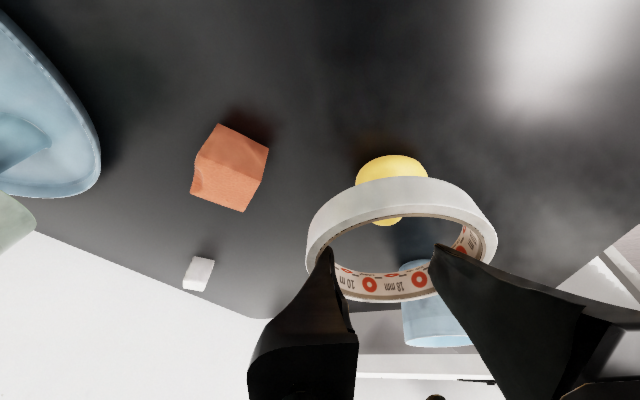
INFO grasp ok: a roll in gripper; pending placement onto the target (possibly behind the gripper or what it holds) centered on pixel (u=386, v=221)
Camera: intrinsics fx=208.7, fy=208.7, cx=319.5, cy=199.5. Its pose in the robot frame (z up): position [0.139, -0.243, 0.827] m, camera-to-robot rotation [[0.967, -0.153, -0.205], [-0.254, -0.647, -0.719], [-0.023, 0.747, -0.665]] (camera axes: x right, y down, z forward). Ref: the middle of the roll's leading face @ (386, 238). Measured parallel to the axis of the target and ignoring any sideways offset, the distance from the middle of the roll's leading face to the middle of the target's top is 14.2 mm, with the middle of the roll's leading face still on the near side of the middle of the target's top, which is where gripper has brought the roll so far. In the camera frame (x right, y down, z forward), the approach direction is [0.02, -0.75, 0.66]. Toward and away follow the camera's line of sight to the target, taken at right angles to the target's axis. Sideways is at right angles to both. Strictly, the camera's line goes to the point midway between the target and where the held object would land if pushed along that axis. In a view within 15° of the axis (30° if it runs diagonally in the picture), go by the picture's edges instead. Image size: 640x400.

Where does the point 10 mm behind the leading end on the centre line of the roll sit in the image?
(390, 254)

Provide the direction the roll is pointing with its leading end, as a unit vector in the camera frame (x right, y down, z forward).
[0.03, -0.68, 0.74]

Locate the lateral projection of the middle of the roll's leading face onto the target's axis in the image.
(391, 241)

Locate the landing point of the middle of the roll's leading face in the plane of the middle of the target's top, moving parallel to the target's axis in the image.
(382, 218)

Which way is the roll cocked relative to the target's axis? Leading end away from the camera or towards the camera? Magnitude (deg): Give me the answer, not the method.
6° away

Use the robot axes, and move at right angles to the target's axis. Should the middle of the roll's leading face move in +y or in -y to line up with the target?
-y

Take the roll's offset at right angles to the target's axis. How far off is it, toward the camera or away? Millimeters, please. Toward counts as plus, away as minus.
+3.7 mm

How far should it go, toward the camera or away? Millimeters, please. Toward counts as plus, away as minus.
-3.7 mm

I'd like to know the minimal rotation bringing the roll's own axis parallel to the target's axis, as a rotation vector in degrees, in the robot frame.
[6, -1, 0]

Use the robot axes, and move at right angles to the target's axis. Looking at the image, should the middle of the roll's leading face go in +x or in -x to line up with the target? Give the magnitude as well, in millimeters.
2.6 mm +x

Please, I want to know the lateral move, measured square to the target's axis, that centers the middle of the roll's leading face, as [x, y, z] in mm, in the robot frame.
[2.6, -3.4, 0.0]

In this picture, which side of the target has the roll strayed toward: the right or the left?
It has strayed toward the left.

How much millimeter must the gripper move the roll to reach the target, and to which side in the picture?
2.3 mm to the right

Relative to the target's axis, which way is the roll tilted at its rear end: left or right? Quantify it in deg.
1° right
